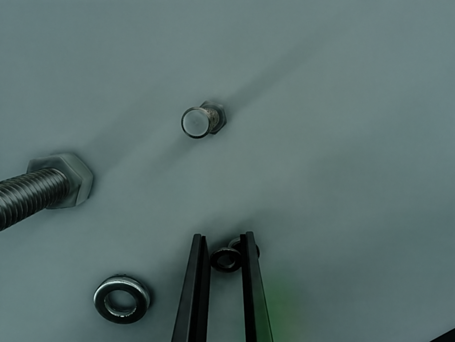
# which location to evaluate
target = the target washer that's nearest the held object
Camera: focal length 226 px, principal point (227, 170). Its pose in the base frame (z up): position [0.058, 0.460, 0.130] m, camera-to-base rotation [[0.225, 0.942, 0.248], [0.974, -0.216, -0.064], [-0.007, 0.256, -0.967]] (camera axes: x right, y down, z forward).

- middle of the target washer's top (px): (244, 254)
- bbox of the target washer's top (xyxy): [228, 240, 260, 267]
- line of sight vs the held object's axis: 48°
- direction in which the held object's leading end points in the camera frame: [0.01, -0.44, 0.90]
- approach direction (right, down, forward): [0.01, -0.26, 0.97]
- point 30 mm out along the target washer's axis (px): (248, 291)
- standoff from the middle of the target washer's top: 4.5 mm
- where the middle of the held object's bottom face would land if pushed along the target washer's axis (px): (226, 254)
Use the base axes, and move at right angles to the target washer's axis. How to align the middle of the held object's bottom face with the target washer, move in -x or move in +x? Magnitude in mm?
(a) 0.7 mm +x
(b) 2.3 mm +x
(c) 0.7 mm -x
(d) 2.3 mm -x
b
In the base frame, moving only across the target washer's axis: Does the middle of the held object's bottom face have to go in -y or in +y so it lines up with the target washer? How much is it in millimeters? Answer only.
+y, 11.0 mm
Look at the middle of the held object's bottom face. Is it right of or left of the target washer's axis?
left
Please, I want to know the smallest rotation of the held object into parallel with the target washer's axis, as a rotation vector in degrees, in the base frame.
[-3, -11, 0]
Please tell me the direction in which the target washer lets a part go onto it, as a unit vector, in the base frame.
[0.00, 0.00, -1.00]
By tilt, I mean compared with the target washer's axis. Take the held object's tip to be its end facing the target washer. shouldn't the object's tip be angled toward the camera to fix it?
no
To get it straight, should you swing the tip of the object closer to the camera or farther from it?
farther
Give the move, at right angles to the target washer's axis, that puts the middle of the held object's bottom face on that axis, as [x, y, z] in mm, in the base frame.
[2.3, 11.0, 0.0]
